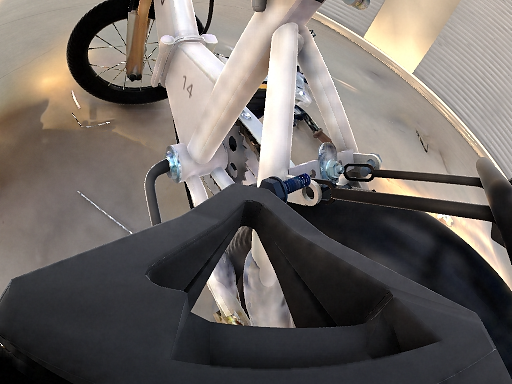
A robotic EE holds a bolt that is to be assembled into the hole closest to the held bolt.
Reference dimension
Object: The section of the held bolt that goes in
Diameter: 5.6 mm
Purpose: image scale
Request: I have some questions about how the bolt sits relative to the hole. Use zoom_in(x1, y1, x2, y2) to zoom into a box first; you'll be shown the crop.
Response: zoom_in(250, 120, 350, 220)
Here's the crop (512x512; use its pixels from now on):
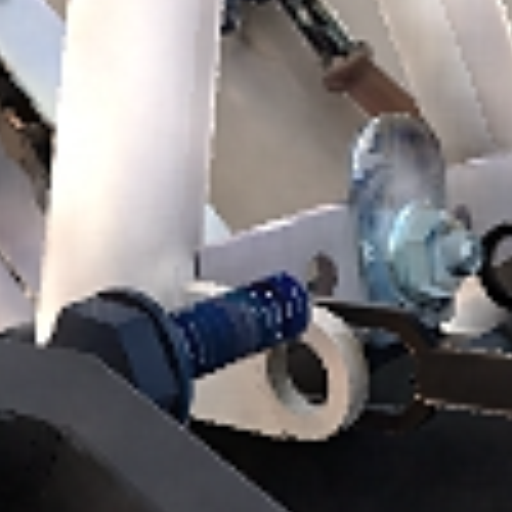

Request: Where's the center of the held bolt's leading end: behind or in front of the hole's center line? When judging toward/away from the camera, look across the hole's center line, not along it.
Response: in front

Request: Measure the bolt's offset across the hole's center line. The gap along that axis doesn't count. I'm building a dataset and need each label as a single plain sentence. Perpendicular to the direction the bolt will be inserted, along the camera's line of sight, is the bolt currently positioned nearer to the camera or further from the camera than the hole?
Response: It is positioned nearer to the camera.
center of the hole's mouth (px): (297, 377)
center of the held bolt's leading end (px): (284, 306)
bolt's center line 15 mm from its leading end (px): (156, 356)
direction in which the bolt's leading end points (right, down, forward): [0.77, -0.28, 0.57]
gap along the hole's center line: 5.3 mm
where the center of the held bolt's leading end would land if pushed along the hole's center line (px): (323, 291)
